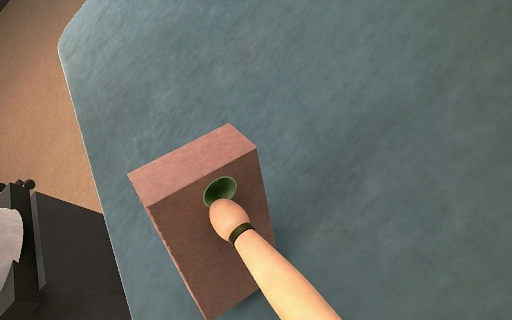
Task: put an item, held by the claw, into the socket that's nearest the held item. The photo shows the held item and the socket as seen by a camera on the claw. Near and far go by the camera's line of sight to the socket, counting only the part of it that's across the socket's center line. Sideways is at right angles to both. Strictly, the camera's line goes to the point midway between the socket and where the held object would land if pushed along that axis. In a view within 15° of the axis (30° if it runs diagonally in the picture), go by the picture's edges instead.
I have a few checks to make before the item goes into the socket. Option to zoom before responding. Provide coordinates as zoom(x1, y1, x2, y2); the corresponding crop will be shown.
zoom(160, 130, 330, 300)
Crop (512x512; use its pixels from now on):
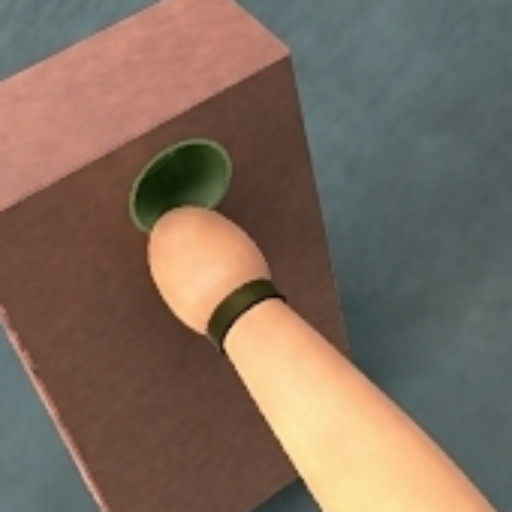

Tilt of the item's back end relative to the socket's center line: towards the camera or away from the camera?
Away

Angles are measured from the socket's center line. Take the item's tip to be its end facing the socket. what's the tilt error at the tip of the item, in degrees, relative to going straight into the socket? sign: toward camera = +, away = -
+10°

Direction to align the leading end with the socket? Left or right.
Right

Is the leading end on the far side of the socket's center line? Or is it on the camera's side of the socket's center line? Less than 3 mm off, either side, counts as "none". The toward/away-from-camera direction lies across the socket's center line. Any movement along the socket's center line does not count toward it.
none

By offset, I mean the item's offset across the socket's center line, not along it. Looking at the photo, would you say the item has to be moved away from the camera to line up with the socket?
No

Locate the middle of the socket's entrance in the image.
(181, 188)

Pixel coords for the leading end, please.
(167, 219)

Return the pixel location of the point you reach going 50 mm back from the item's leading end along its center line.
(401, 504)

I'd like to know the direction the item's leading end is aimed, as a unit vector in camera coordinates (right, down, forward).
[-0.60, -0.59, 0.54]

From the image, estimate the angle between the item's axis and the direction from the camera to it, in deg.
58°

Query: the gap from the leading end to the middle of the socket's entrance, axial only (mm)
0.7 mm

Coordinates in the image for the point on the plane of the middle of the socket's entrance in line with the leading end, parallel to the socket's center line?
(164, 217)

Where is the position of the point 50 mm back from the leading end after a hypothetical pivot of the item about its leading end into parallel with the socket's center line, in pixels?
(383, 483)

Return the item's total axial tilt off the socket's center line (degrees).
10°
